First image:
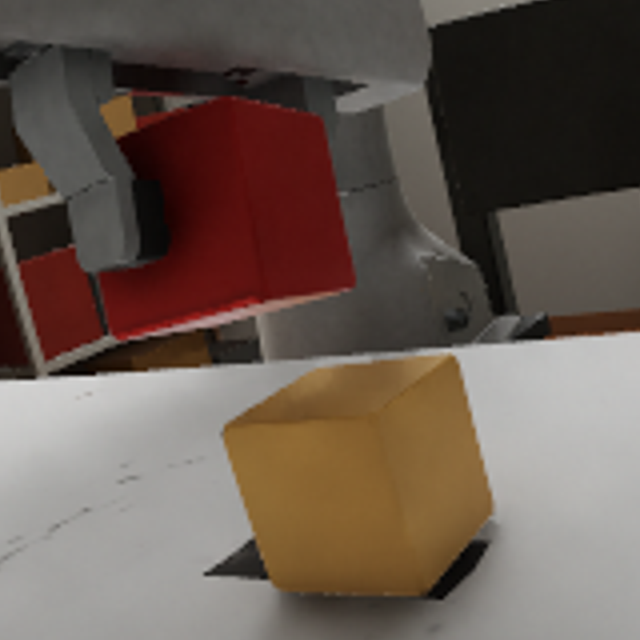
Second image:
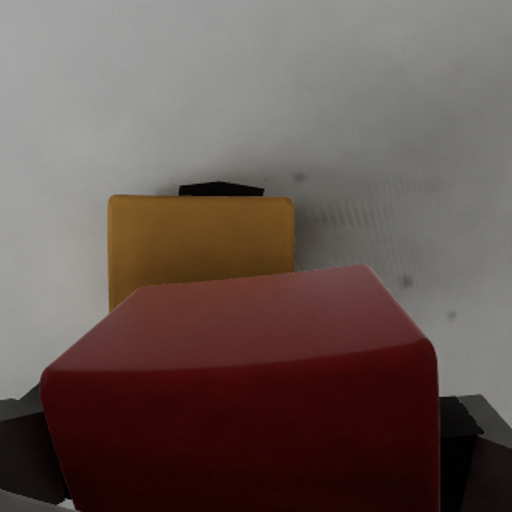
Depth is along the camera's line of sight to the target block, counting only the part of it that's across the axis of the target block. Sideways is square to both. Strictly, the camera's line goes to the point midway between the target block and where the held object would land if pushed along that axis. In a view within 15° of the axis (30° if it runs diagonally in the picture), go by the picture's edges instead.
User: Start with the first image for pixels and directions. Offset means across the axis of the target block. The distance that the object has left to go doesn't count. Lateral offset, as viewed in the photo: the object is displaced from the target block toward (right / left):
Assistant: Left
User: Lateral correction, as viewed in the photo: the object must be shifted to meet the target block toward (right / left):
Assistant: Right
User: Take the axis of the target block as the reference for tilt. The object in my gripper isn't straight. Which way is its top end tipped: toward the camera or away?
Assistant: Away from the camera.
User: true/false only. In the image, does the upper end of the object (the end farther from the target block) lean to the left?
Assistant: false
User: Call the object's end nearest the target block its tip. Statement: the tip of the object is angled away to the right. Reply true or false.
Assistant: false
